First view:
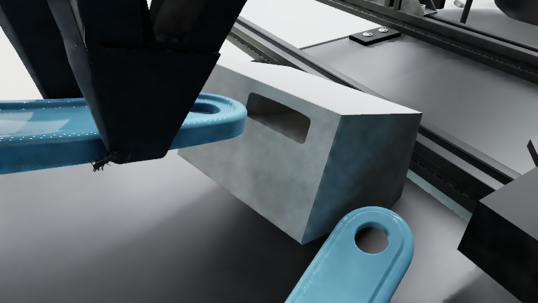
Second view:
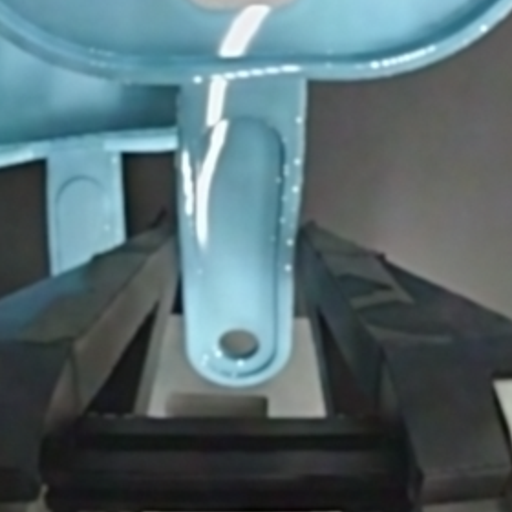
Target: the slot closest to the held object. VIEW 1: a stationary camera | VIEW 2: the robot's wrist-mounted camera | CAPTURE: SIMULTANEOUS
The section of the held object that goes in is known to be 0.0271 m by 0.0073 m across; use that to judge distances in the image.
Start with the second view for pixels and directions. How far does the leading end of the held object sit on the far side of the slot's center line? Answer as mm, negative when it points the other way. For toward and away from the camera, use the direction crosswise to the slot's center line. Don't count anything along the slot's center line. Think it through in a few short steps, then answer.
The second view: leading end at (236, 378), slot at (216, 406)
The first view: leading end at (236, 109), slot at (275, 115)
Let g be the gap along the axis, d the offset away from the second view's camera, and s the offset to the right in the second view
s ≈ 5.5 mm
In the second view it looks 7.7 mm out along the axis: 0.61 g + 0.79 d - 0.02 s = 7.7
In the first view it looks -2.2 mm across the axis (down is positive): 0.95 d - 0.31 s = -2.2
Solving: g = 13.5 mm, d = -0.5 mm
Final answer: -0.5

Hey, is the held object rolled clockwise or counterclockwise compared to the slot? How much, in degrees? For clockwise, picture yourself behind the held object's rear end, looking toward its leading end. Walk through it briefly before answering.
Across its leading end, its midline runs from (213, 377) to (259, 378)
Matched to the slot, that would run from (213, 377) to (259, 379)
So it's rolled about 1° counterclockwise
Final answer: Counterclockwise, 1°

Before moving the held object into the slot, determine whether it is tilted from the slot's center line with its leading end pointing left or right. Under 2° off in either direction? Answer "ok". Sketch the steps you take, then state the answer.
Leading end at (236, 378)
50 mm back along its center line: (241, 221)
If it were straight, that would be at (239, 231)
The difference has a component of 2.3 px right
At about 4.5 px/mm, that's 2.3 / 4.5 = 0.5 mm
Its rear end leans asin(0.5 / 50) = 1° that way, so its leading end points left
Final answer: ok

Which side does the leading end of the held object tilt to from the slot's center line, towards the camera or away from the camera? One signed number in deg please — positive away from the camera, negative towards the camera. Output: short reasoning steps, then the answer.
If it were straight, the held object would be seen about 40° from end-on
It's seen about 44° from end-on
Its rear end leans 44 - 40 = 4° away from the camera, so its leading end points towards the camera
Final answer: -4
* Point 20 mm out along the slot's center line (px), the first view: (231, 116)
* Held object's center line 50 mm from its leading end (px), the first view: (69, 126)
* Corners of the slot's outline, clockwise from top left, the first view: (249, 89), (312, 117), (304, 145), (244, 115)
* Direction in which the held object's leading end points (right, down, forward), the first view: [0.70, -0.15, 0.70]
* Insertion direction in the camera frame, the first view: [0.67, -0.09, 0.73]
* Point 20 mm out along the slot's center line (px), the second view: (215, 360)
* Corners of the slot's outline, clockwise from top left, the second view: (166, 391), (268, 395), (268, 421), (163, 418)
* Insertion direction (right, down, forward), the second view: [-0.04, 0.78, 0.63]
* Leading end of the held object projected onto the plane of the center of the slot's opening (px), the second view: (236, 408)
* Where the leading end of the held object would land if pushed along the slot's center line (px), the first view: (264, 109)
